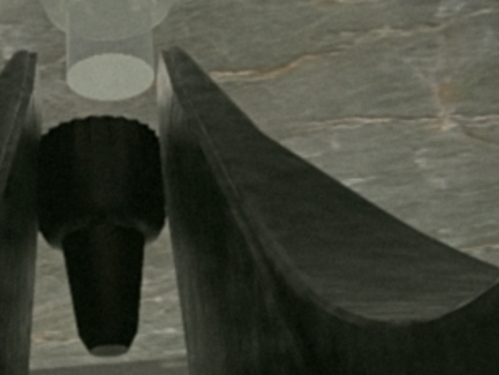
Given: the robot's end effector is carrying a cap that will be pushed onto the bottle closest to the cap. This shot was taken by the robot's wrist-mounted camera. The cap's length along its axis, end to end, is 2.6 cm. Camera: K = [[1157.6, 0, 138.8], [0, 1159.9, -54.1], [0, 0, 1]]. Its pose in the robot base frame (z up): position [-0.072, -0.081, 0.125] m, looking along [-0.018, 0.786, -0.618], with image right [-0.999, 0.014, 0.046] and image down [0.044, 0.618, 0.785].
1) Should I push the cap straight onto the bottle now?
Not yet. Swing the cap's tail end 2° toward the viewer, pivoting on its leading end. Move the cap 1.8 mm to the right and 3.4 mm away from the viewer. Then guide it straight on.
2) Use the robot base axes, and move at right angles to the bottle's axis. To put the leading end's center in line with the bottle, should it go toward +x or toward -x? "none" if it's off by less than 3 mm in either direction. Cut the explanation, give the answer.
none
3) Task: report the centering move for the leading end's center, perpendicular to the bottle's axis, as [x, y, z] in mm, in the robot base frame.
[-1.7, 3.4, 0.0]
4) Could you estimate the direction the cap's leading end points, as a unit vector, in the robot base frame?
[0.02, -0.04, -1.00]
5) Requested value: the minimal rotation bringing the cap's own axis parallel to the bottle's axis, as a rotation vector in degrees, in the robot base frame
[2, 1, 0]
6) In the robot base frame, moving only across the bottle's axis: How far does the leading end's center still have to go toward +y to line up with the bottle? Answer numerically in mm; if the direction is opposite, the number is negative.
3.4
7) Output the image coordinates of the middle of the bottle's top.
[110, 77]
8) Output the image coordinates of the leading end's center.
[98, 143]
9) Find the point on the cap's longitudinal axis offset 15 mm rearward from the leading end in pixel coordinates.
[104, 260]
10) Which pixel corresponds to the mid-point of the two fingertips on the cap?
[94, 33]
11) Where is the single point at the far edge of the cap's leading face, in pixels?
[99, 170]
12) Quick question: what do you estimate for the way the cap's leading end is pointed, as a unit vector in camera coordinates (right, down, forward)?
[-0.07, -0.81, 0.59]
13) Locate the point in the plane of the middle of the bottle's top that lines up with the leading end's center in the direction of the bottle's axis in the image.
[96, 64]
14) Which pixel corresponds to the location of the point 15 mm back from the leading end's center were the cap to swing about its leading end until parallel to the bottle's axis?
[101, 258]
